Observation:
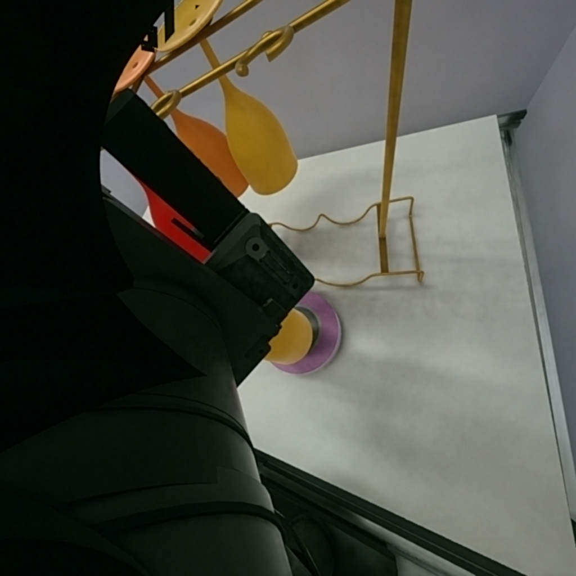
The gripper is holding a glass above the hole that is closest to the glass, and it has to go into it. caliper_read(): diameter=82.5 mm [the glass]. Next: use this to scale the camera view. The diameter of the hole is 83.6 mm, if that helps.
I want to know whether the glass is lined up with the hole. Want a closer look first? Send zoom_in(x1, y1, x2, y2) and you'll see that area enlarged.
zoom_in(230, 290, 360, 420)
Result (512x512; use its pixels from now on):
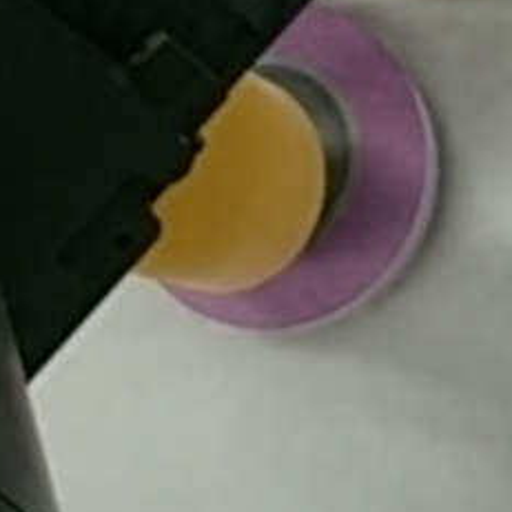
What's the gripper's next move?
Move the glass 16.5 mm up in the image and 11.5 mm away from the camera. Then guide it straight in.
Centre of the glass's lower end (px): (221, 178)
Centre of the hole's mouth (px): (260, 152)
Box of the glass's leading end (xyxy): [128, 75, 324, 291]
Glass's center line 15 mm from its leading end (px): (206, 172)
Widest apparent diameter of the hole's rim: 185 px
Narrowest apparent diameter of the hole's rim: 170 px
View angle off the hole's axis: 22 degrees
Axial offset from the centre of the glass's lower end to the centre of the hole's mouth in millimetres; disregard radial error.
Unclear from this far: probably 43 to 80 mm. A closer look would settle it.
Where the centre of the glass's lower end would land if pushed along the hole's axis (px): (267, 196)
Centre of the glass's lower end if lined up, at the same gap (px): (215, 128)
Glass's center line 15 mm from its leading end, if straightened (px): (206, 172)
